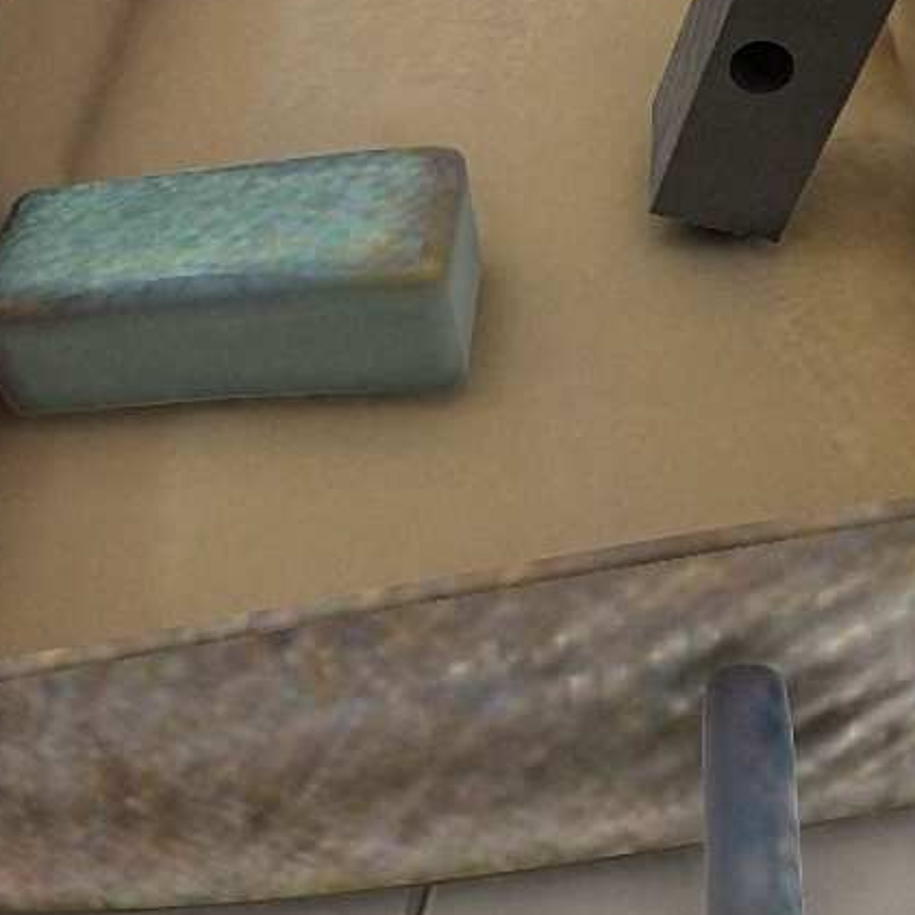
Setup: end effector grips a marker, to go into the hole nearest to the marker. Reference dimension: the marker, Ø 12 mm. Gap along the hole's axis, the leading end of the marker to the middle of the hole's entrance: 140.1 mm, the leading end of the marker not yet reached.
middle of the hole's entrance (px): [761, 67]
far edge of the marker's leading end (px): [747, 700]
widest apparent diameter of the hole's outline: 65 px
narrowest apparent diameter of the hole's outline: 52 px
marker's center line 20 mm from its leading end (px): [750, 812]
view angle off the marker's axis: 57°
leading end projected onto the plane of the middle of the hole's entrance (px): [723, 86]
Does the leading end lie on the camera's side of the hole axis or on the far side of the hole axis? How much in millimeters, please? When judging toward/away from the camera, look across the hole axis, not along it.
far side, 4.2 mm
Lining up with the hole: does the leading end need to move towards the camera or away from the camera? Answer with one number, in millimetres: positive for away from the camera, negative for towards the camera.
-4.2
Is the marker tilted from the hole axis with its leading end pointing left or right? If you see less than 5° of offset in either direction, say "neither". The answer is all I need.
neither
